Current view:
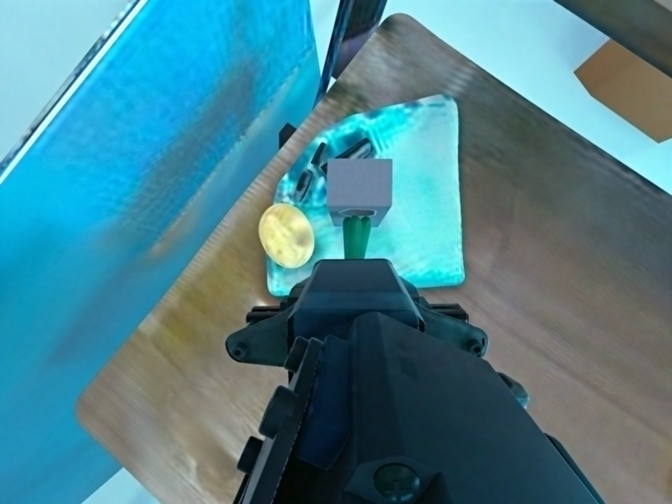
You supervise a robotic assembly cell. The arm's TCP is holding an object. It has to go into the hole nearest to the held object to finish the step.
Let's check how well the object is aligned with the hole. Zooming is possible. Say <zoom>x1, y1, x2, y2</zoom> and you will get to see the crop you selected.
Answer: <zoom>310, 180, 410, 280</zoom>
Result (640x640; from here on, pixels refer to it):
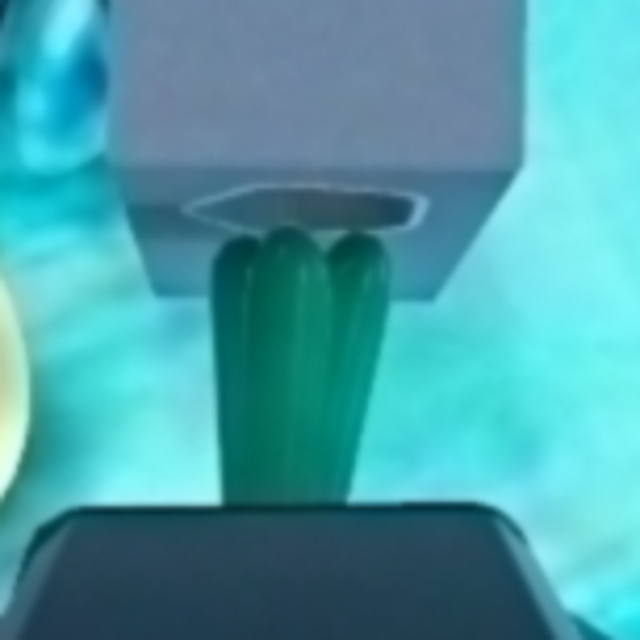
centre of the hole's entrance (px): [309, 211]
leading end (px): [307, 234]
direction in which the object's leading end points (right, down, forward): [0.05, -1.00, 0.07]
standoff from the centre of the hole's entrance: 1.6 mm
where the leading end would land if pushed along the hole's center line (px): [308, 217]

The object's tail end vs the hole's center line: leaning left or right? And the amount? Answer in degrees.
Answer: left, 1°
